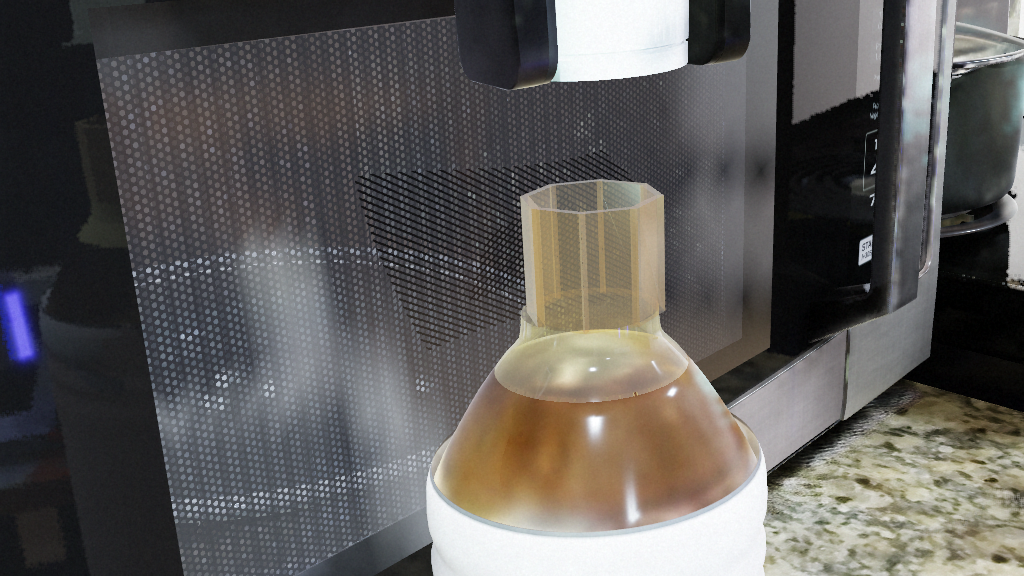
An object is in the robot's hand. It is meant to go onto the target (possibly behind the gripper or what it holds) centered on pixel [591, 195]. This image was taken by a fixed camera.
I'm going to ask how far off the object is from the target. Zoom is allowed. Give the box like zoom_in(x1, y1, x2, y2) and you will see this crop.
zoom_in(420, 0, 740, 320)
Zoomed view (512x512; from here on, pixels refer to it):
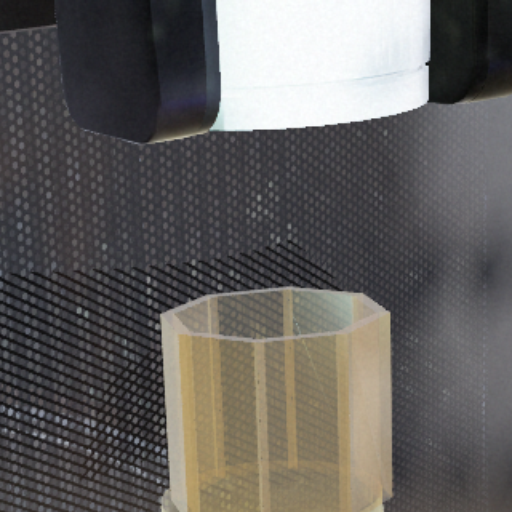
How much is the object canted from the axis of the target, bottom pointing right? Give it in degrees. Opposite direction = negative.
0
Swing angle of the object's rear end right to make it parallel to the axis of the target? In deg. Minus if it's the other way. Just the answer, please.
0
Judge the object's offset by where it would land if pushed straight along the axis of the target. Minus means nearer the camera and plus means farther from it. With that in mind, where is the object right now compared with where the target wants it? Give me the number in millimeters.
-3.0 mm
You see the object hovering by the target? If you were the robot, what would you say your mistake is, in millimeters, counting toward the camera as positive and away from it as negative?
+3.0 mm
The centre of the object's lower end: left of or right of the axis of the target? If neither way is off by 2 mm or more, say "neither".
neither
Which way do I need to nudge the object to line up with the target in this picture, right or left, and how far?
Left, 1.4 mm
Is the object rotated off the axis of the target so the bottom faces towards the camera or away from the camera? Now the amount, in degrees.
1° away
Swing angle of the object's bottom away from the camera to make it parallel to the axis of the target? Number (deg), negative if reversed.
-1
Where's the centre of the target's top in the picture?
[274, 313]
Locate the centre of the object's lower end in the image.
[280, 107]
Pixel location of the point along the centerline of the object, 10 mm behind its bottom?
[276, 8]
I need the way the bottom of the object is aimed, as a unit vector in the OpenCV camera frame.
[0.07, 0.94, 0.33]
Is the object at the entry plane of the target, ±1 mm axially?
No
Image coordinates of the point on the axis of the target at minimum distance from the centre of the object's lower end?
[266, 105]
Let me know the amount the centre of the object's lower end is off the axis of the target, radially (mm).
3.3
